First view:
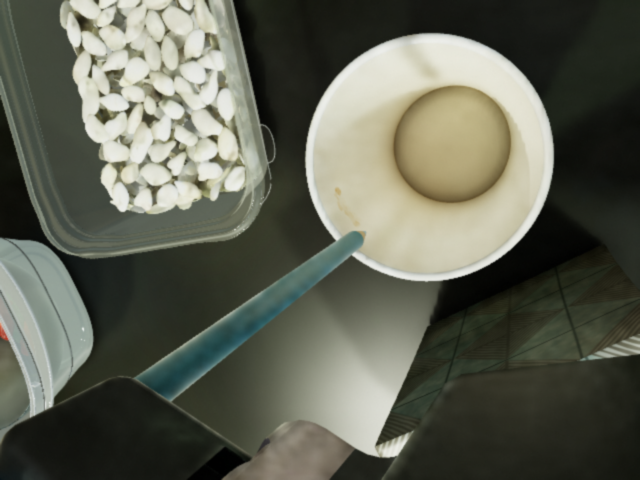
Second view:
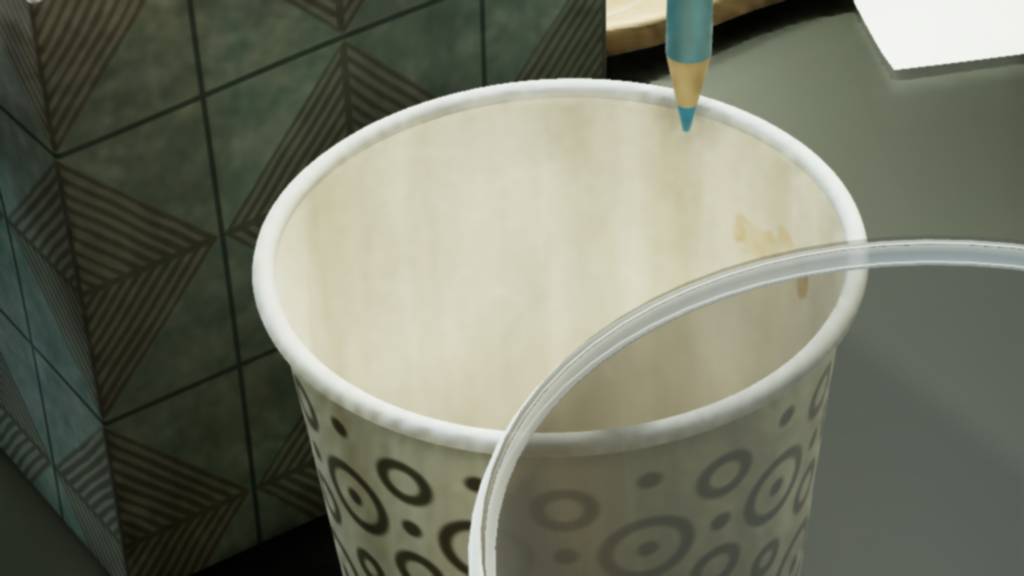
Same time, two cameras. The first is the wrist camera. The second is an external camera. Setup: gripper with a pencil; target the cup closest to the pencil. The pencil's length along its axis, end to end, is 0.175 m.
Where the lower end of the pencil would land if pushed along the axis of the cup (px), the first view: (365, 231)
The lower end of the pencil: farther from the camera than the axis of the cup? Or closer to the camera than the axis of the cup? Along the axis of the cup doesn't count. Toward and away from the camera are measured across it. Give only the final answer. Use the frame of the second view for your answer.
Farther
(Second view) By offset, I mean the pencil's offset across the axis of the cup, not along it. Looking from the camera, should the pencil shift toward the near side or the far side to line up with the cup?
Near side
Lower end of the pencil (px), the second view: (686, 131)
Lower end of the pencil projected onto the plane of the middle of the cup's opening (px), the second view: (686, 135)
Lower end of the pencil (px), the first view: (365, 232)
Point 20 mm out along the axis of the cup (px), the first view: (411, 168)
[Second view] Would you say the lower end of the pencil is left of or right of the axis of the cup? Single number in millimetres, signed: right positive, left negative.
+19
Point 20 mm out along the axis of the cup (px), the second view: (555, 131)
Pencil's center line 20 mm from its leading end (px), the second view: (689, 18)
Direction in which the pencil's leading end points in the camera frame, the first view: [0.34, -0.21, 0.92]
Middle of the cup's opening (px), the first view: (420, 163)
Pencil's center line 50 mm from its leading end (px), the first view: (320, 265)
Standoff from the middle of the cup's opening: 1 mm
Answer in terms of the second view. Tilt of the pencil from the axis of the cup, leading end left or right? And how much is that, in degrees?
Left, 1°
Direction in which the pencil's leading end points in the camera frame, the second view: [0.01, 0.80, 0.60]
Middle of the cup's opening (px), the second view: (559, 244)
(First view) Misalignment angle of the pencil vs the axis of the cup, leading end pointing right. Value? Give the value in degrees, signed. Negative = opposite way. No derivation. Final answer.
+1
